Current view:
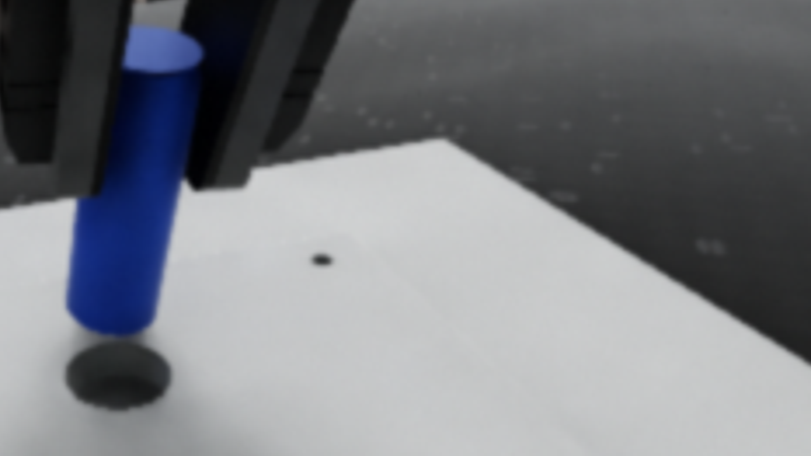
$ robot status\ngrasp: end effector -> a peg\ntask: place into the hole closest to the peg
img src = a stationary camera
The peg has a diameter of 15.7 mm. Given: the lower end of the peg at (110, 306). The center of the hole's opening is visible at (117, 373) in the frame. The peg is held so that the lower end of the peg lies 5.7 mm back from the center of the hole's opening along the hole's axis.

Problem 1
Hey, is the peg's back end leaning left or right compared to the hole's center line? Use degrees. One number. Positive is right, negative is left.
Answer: 9
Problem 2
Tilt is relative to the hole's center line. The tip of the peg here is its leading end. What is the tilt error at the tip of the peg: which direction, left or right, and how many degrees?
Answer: Left, 9°
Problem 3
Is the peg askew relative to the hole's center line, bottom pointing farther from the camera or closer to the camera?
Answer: Farther
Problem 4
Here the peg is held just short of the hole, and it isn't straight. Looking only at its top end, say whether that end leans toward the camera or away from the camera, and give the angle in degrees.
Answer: Toward the camera, 8°
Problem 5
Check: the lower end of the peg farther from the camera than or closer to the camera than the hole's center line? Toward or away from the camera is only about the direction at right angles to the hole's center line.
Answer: Farther
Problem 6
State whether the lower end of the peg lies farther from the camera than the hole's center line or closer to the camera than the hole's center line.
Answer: Farther
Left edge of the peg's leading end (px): (64, 302)
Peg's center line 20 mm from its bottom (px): (124, 213)
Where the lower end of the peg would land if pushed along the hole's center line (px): (112, 332)
